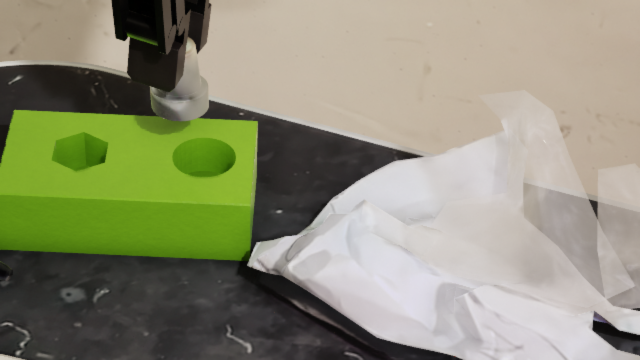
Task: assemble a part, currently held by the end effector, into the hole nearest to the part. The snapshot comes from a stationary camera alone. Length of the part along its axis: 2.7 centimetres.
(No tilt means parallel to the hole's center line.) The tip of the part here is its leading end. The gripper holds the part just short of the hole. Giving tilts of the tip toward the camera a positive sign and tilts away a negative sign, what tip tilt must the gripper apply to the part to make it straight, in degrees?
-4°
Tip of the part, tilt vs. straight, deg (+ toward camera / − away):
4°
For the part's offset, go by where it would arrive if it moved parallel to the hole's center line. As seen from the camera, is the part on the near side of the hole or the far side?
far
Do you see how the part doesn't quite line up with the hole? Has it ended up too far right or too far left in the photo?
It's ended up too far left.
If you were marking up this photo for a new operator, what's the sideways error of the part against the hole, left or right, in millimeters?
Left, 8.4 mm
